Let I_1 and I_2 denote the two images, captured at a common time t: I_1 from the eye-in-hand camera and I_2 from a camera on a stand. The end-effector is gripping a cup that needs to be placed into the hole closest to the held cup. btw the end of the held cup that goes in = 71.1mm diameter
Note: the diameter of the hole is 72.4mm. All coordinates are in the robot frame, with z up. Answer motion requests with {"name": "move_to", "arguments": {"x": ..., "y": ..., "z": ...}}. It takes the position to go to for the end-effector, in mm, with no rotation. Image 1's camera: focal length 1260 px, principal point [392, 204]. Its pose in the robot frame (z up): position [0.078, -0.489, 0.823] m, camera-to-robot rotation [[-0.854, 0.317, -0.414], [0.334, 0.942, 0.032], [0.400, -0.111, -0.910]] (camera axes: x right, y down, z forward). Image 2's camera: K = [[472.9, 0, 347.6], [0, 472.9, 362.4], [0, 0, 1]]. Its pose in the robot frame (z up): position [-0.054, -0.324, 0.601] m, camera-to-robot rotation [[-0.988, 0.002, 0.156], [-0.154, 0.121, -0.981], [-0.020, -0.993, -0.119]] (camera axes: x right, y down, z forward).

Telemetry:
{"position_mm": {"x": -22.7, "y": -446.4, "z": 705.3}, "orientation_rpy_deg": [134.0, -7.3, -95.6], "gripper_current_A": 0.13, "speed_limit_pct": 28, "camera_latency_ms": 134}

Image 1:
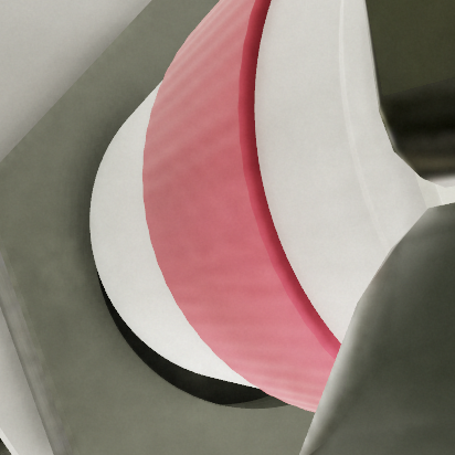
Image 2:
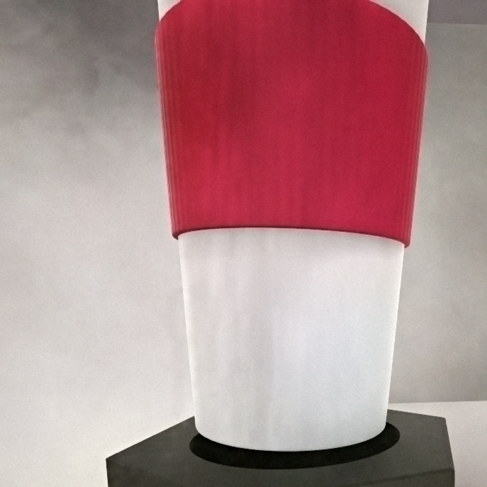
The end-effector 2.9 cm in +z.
{"name": "move_to", "arguments": {"x": -22.7, "y": -446.4, "z": 734.3}}
